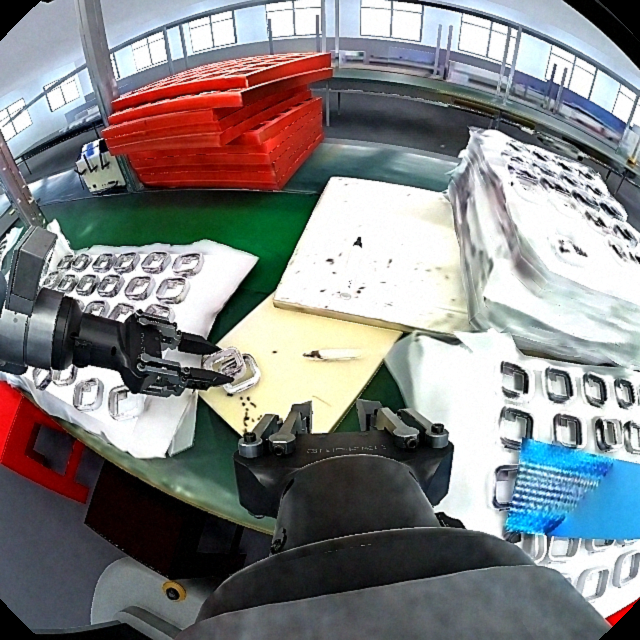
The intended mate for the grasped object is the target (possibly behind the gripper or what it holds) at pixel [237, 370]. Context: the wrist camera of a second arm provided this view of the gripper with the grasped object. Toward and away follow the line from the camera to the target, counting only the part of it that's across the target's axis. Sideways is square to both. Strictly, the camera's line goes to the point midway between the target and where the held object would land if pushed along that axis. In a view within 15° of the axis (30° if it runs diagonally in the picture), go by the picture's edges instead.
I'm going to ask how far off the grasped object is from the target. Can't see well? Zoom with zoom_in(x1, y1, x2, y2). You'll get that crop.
zoom_in(150, 300, 260, 410)
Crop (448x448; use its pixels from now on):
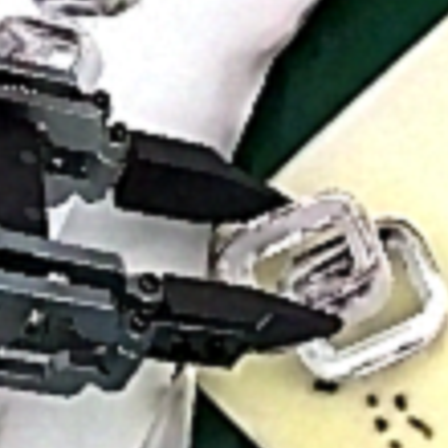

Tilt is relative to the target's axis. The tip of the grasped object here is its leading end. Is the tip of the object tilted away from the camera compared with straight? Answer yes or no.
no

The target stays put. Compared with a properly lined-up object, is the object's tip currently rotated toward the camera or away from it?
The tip is rotated 7° toward the camera.

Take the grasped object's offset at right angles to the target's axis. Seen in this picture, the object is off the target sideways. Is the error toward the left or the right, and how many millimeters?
Toward the left, 11.8 mm

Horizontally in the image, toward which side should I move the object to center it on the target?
The right.

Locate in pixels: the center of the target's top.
[358, 287]

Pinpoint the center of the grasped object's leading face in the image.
[307, 280]

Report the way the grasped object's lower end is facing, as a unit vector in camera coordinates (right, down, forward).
[0.09, 0.66, 0.75]

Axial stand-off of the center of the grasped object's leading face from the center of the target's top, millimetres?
10.0 mm

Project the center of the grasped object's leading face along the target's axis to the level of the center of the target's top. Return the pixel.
[317, 294]
